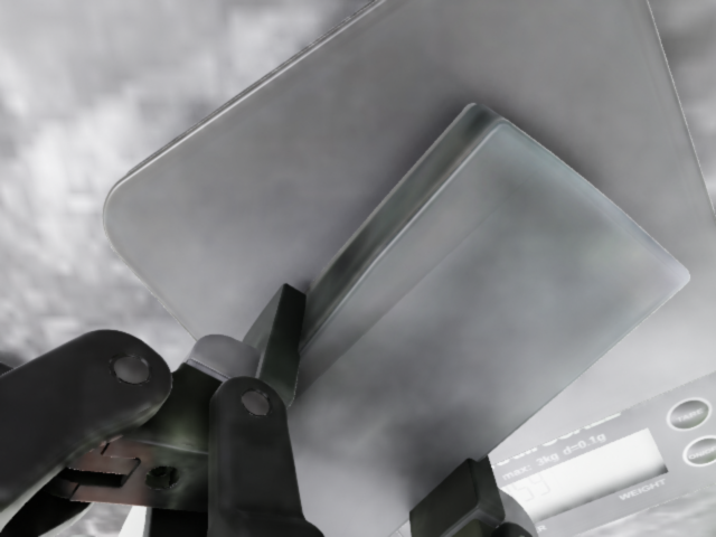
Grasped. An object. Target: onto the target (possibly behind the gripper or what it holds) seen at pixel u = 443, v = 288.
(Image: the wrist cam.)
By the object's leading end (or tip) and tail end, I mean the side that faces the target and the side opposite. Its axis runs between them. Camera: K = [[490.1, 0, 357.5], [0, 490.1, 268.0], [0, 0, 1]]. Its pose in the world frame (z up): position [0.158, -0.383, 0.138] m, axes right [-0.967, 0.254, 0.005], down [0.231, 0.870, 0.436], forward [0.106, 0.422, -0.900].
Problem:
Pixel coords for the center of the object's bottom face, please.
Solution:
(370, 346)
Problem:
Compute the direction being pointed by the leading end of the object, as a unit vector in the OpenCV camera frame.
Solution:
[-0.01, -0.43, 0.90]
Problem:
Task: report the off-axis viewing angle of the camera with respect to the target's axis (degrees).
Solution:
30°
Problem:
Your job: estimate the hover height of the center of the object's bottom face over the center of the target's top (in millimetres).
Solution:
1.4 mm
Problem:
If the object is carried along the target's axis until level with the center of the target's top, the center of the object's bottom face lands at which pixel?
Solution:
(369, 343)
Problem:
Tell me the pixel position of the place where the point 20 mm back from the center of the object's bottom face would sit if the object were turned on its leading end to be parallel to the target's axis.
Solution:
(372, 397)
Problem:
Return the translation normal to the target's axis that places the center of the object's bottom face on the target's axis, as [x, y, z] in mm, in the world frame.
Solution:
[-22.0, -11.3, 0.0]
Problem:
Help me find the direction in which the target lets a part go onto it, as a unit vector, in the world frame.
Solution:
[0.00, 0.00, -1.00]
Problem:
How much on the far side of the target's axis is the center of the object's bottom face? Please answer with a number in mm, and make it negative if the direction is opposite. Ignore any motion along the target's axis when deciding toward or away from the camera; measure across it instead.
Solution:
+12.7
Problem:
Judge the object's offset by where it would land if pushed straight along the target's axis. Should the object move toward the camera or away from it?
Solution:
toward
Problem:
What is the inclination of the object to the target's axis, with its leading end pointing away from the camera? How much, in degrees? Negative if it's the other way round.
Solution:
0
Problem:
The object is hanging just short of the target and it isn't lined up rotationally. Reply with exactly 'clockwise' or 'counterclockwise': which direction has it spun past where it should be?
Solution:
counterclockwise
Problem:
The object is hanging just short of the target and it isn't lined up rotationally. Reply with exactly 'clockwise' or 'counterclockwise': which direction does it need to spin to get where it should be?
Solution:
clockwise
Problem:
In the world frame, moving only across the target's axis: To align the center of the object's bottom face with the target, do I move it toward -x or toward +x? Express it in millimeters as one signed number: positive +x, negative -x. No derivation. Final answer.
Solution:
-22.0
